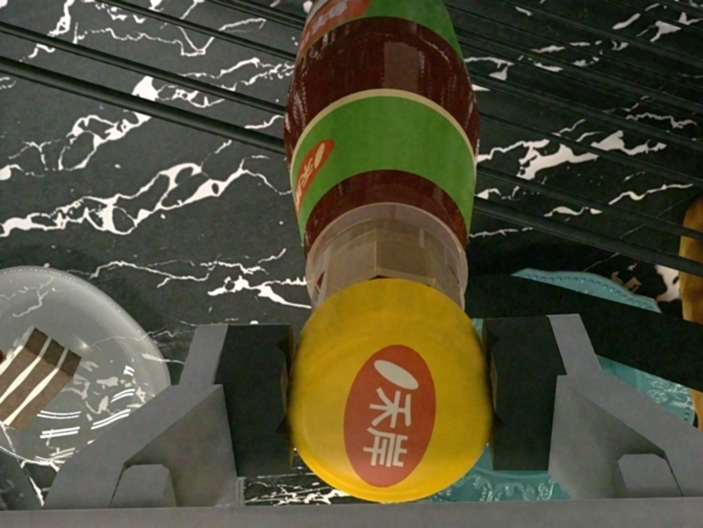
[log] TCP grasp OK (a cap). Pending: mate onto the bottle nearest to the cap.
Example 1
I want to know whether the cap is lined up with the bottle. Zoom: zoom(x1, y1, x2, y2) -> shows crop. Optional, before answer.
zoom(260, 210, 540, 490)
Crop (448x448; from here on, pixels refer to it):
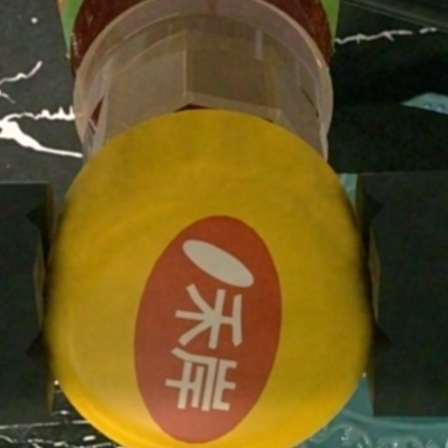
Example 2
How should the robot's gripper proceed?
Tilt the cap's tail end 12° away from the camera, pivoting on its leading end. Move the cap 2.0 mm toward the camera. Then guide it straight on.
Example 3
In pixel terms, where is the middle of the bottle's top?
(206, 195)
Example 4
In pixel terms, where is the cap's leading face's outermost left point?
(54, 256)
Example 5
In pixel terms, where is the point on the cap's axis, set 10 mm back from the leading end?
(207, 296)
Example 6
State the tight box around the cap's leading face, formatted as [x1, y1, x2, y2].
[55, 108, 359, 385]
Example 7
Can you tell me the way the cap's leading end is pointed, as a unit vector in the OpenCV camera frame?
[0.03, -0.31, 0.95]
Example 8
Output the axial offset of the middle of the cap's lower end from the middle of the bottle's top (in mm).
7.3
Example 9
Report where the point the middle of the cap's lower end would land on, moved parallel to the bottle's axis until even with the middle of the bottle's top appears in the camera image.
(204, 210)
